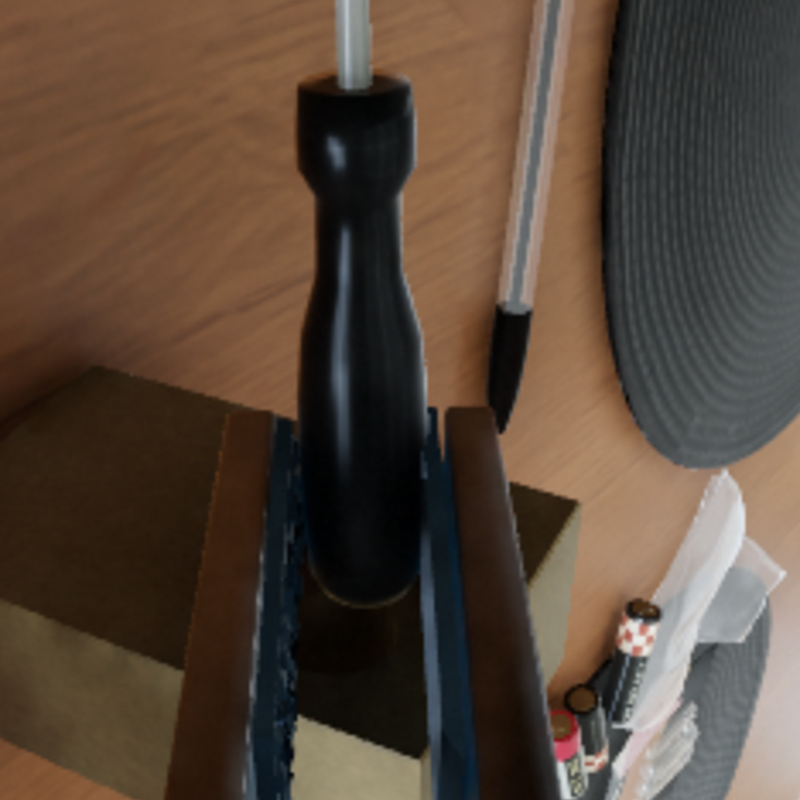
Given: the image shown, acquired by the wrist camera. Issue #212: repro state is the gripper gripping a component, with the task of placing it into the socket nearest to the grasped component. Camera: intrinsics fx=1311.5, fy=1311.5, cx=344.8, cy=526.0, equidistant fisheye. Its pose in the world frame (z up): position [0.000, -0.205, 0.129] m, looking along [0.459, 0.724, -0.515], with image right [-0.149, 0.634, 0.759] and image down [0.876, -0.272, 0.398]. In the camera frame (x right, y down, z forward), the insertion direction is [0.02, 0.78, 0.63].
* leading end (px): (366, 585)
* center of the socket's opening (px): (335, 631)
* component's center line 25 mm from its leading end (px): (362, 420)
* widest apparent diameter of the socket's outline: 123 px
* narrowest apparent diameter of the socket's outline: 84 px
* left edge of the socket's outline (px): (273, 632)
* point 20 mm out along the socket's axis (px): (332, 511)
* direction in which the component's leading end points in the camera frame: [0.03, 0.81, 0.59]
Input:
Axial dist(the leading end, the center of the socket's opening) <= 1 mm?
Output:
no
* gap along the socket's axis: 6 mm
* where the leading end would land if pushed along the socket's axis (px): (366, 619)
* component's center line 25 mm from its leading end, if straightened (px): (364, 425)
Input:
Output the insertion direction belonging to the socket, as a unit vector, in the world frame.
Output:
[0.97, 0.26, 0.00]
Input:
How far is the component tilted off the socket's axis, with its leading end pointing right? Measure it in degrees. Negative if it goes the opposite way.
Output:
0
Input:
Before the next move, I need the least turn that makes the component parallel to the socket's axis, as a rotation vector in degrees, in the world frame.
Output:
[-1, 2, 2]
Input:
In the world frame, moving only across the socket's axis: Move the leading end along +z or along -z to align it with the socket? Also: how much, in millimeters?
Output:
2 mm -z
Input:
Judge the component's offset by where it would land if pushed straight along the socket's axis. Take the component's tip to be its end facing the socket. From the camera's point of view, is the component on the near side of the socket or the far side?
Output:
The far side.
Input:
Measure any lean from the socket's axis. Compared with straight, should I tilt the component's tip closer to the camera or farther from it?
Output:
Farther from the camera.
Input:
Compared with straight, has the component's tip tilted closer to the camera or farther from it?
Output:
Closer to the camera.
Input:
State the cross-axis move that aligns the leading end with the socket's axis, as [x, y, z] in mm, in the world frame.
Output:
[1.1, -4.2, -1.7]
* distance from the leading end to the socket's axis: 5 mm
